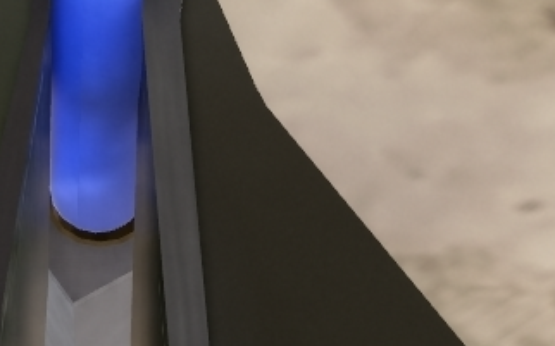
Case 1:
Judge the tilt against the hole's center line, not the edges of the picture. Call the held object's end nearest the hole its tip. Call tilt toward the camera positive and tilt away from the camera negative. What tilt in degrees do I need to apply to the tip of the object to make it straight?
+2°
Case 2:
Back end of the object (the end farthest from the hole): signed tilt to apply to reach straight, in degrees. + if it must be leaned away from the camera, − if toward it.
2°
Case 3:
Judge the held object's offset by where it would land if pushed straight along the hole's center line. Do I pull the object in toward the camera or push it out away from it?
Push it out away from the camera, 4.5 mm.
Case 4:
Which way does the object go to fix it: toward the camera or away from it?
Away from the camera, 4.5 mm.
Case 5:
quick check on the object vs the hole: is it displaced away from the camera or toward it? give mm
toward the camera, 4.5 mm
